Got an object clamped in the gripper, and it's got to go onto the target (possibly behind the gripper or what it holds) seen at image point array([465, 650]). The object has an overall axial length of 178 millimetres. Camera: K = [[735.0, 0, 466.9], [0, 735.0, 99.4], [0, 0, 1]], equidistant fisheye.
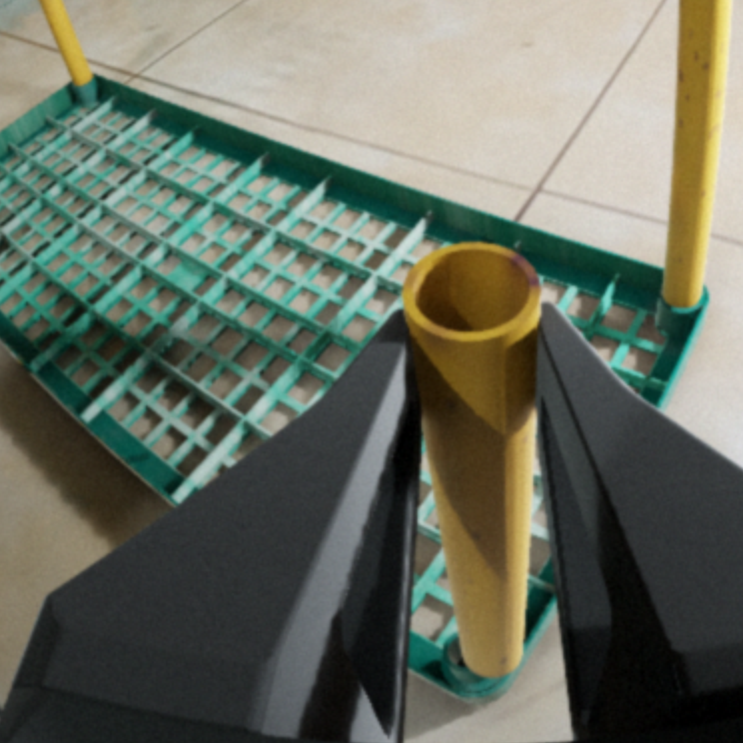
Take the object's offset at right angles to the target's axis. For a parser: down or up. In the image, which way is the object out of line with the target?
down
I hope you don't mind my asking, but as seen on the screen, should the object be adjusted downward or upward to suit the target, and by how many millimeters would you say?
Upward, 2 mm
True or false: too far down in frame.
True
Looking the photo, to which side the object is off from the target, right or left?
Right
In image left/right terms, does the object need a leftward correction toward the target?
Yes
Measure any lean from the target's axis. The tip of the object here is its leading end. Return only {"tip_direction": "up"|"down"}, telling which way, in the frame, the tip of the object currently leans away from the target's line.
{"tip_direction": "down"}
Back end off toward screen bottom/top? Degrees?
Toward screen top, 3°
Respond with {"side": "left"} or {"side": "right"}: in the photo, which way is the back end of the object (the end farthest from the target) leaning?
{"side": "right"}
